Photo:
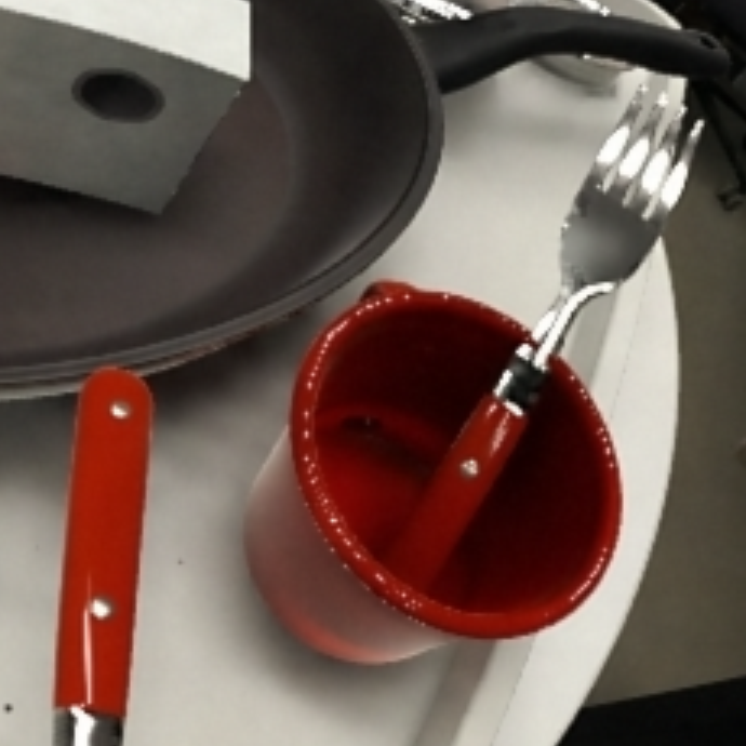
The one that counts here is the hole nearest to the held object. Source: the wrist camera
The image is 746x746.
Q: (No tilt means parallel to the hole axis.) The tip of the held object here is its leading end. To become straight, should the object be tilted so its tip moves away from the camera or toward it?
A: It should be tilted so its tip moves toward the camera.
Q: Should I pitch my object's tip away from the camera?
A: No.
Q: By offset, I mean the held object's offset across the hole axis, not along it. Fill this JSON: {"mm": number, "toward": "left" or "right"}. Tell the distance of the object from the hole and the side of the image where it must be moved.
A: {"mm": 10, "toward": "left"}
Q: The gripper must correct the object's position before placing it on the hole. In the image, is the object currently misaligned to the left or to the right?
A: To the right
